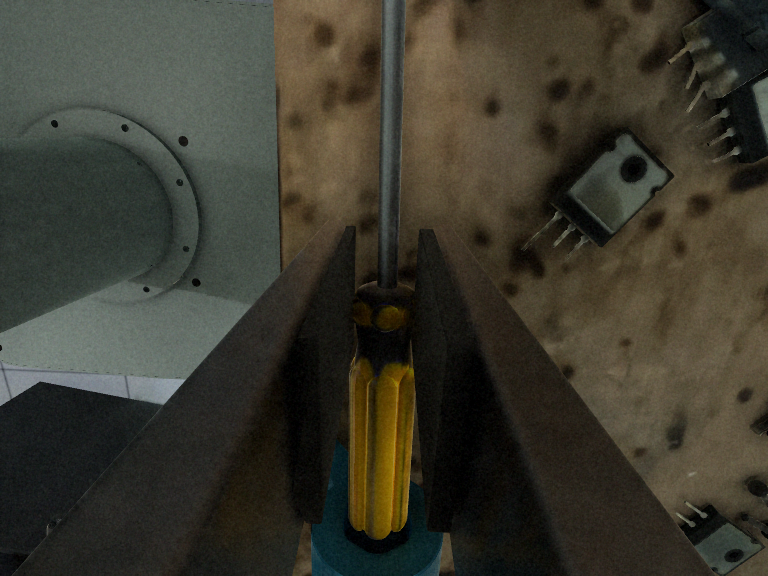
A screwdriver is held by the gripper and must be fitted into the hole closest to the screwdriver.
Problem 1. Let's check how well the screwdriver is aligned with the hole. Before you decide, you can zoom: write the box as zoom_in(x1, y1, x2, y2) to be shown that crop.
zoom_in(240, 246, 570, 576)
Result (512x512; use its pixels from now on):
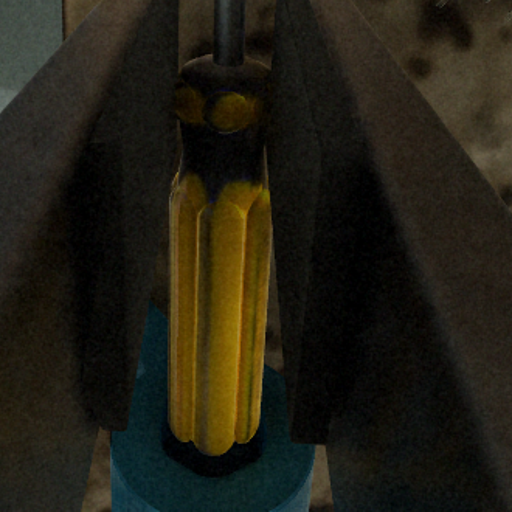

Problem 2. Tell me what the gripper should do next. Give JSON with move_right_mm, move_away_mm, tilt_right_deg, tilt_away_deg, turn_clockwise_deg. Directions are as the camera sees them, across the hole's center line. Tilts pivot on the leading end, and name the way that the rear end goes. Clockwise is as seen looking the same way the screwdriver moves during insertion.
{"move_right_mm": 0.0, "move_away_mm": -0.1, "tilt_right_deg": 1, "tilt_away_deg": 0, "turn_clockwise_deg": 0}
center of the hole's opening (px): [213, 425]
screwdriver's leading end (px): [213, 420]
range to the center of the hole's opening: 13.3 cm
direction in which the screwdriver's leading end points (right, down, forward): [-0.03, 0.95, 0.31]
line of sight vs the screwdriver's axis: 43°
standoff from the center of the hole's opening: 0.09 cm
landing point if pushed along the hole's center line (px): [213, 424]
